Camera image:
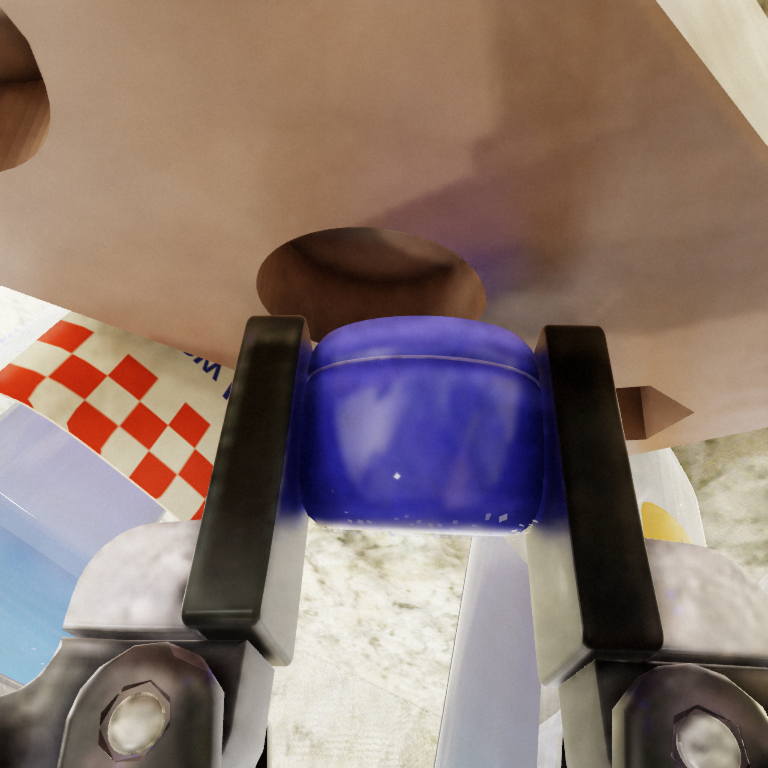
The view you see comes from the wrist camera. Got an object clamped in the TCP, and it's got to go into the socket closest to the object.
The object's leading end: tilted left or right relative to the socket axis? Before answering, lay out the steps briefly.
Leading end at (422, 351)
20 mm back along its center line: (418, 505)
If it were straight, that would be at (415, 501)
The difference has a component of 4.4 px right
At about 8.24 px/mm, that's 4.4 / 8.24 = 0.5 mm
Its rear end leans asin(0.5 / 20) = 1° that way, so its leading end points left
Answer: left
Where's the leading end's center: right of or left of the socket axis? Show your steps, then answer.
Leading end at (422, 351), socket at (371, 301)
Gap along the axis ≈ 8.5 mm
Pushed straight in, it lands at (425, 297)
Its miss has a component of 53.2 px right
Scale that way ≈ 7.15 px/mm
Offset = 53.2 / 7.15 = 7.4 mm
Answer: right
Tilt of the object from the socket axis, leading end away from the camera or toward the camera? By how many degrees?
10° toward
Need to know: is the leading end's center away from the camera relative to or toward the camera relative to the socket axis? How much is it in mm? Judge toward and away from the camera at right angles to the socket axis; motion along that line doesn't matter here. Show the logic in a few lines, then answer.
Leading end at (422, 351), socket at (371, 301)
Gap along the axis ≈ 8.5 mm
Pushed straight in, it lands at (425, 297)
Its miss has a component of 7.7 px toward the camera
Scale that way ≈ 3.88 px/mm
Offset = 7.7 / 3.88 = 2.0 mm
Answer: 2.0 mm toward
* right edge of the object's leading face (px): (532, 356)
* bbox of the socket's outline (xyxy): [256, 227, 486, 353]
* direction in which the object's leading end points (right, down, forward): [0.04, -0.97, 0.25]
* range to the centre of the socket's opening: 8.6 cm
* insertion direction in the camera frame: [0.07, -0.91, 0.41]
